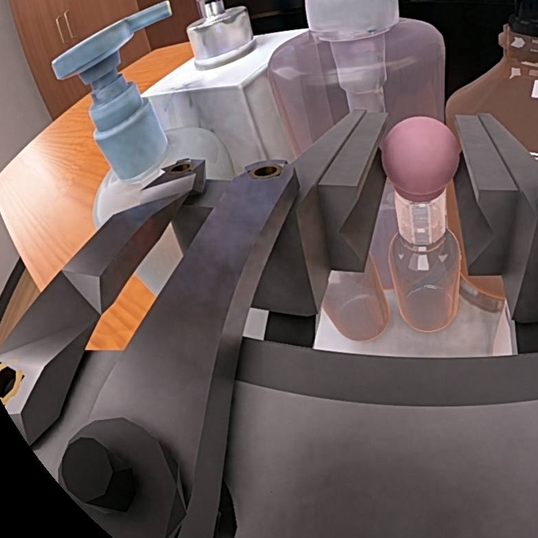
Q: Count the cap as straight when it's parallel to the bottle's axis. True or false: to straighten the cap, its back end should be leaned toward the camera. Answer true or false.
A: false
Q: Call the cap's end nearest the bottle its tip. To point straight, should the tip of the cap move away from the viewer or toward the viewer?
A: toward
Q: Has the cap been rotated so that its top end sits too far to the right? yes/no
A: yes
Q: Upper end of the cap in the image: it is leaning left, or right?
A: right
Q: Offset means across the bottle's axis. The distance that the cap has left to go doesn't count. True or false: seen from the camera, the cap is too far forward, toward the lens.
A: False
